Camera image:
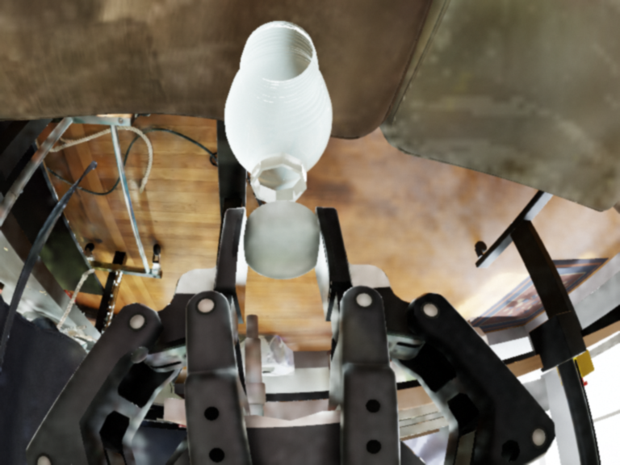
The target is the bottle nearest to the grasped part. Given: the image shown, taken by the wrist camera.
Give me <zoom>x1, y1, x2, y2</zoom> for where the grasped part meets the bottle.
<zoom>200, 130, 360, 290</zoom>
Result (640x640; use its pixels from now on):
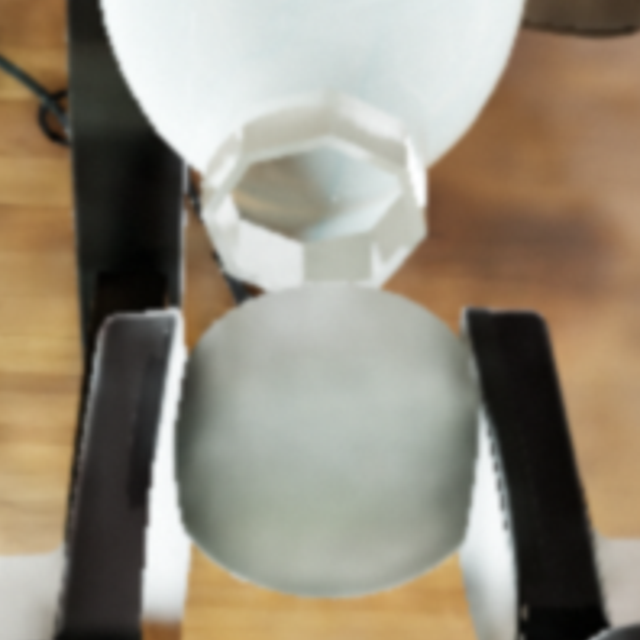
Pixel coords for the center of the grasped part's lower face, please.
[328, 410]
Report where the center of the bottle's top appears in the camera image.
[314, 224]
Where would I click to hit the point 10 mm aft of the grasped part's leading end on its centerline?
[330, 479]
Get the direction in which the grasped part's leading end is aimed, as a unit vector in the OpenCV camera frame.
[-0.09, -0.62, 0.78]
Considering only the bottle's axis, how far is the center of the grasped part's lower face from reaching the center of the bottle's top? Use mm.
24 mm
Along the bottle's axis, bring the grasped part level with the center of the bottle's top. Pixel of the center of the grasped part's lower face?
[322, 235]
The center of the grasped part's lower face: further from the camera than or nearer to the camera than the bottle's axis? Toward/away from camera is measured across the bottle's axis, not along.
Further
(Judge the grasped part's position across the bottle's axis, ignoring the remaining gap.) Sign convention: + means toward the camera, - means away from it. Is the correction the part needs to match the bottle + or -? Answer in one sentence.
The correction is +.
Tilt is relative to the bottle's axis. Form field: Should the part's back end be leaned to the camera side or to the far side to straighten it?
The back end should be leaned 13° to the far side.
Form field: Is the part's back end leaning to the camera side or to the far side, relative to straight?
The back end leans 13° to the camera side.
